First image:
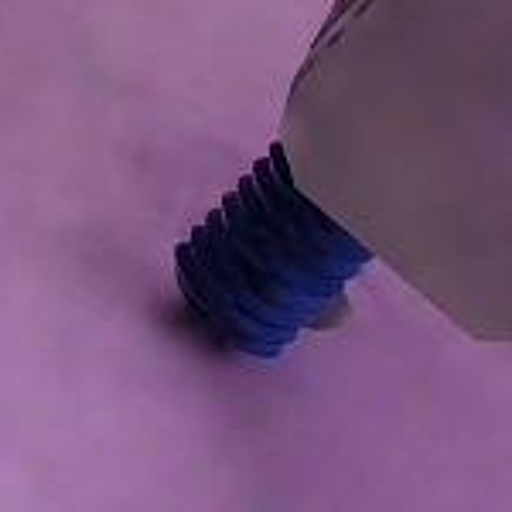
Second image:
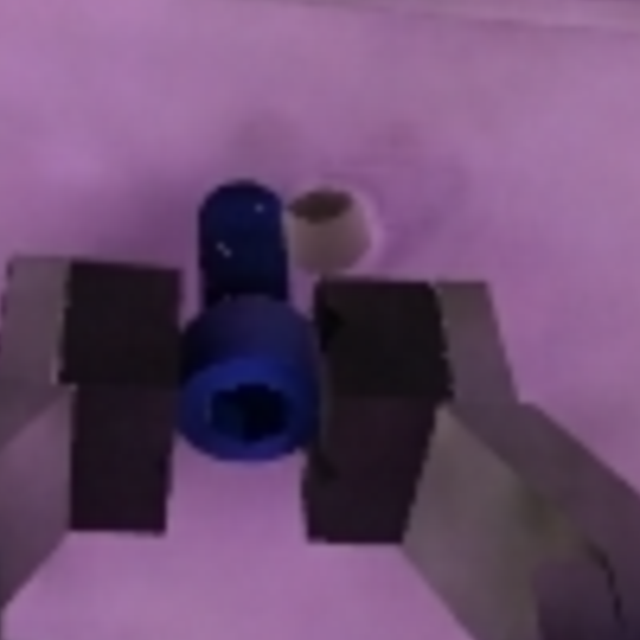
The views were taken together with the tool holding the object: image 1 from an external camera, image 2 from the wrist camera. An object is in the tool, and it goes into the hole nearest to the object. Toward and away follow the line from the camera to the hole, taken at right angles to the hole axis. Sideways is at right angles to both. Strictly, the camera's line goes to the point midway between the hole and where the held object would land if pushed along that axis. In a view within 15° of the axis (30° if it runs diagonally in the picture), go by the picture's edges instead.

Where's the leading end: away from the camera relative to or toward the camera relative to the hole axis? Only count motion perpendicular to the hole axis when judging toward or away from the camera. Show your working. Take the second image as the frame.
The second image: leading end at x=240, y=211, hole at x=325, y=232
The first image: leading end at x=224, y=303, hole at x=277, y=278
Let g be the gap along the axis, d the offset away from the second image's camera, and s the offset to the right in the second image
s ≈ -8.0 mm
In the second image it looks -3.3 mm out along the axis: 0.39 g + 0.92 d + 0.06 s = -3.3
In the first image it looks -2.5 mm out along the axis: 0.9 g + 0.09 d + 0.42 s = -2.5
Solving: g = 1.3 mm, d = -3.6 mm
Answer: toward

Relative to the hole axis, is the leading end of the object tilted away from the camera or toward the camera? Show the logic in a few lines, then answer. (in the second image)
If it were straight, the object would be seen about 22° from end-on
It's seen about 38° from end-on
Its back end leans 38 - 22 = 16° away from the camera, so its leading end points toward the camera
Answer: toward

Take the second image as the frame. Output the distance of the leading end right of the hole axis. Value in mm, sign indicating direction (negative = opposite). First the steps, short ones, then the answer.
Leading end at x=240, y=211, hole at x=325, y=232
Gap along the axis ≈ 1.3 mm
Pushed straight in, it lands at x=240, y=205
Its miss has a component of 82.1 px left
Scale that way ≈ 10.3 px/mm
Offset = 82.1 / 10.3 = 8.0 mm
Answer: -8.0
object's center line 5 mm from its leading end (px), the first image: x=285, y=241
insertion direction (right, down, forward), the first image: [-0.34, 0.74, 0.58]
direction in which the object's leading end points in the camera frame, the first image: [-0.58, 0.61, 0.54]
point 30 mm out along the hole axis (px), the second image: x=346, y=377
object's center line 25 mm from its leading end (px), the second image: x=246, y=393
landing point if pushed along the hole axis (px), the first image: x=214, y=323
